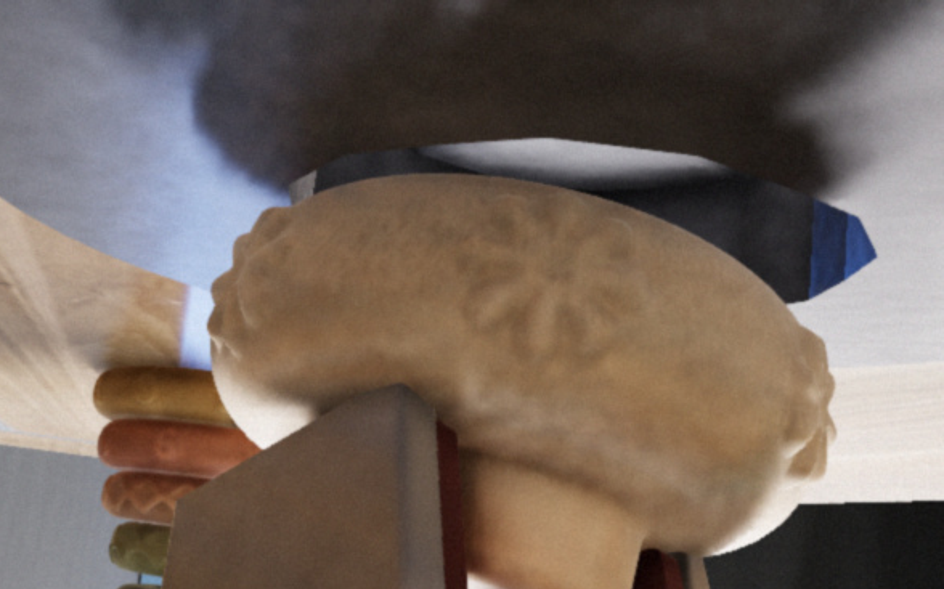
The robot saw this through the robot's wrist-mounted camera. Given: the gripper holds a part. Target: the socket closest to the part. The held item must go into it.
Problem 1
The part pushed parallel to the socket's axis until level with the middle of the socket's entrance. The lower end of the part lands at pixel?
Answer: (537, 211)

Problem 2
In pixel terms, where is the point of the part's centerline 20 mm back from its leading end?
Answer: (480, 518)

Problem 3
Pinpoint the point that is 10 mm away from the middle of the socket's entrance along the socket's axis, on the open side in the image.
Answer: (558, 345)

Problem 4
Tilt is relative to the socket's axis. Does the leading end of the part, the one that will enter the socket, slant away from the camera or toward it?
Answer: away

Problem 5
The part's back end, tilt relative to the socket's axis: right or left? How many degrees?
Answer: left, 6°

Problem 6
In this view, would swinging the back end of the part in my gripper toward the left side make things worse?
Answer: Yes

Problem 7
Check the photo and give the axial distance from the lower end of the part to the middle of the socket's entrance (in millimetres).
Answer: 9 mm

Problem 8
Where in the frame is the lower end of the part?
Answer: (528, 303)

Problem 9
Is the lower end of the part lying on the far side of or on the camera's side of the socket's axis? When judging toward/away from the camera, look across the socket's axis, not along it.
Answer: camera's side

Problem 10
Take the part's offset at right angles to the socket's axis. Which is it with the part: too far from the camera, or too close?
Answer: Too close to the camera, 11 mm.

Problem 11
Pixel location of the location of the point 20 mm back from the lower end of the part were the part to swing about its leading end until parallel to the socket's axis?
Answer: (504, 529)

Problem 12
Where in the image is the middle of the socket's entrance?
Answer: (568, 247)

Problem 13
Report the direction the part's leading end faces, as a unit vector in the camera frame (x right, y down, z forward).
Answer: [0.23, -0.90, 0.38]

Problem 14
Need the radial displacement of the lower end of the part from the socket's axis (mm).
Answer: 11 mm
